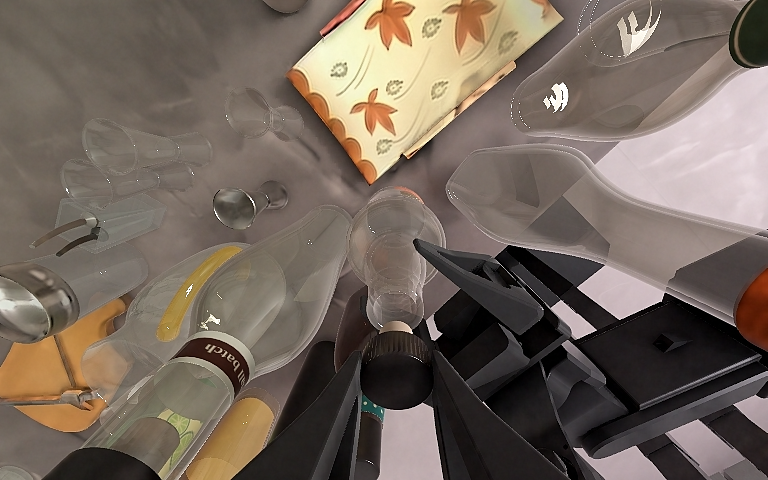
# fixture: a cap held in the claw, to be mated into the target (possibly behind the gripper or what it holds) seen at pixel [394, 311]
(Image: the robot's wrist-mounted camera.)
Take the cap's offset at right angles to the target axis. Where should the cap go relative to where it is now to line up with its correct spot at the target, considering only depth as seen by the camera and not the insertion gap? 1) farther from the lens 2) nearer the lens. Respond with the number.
2
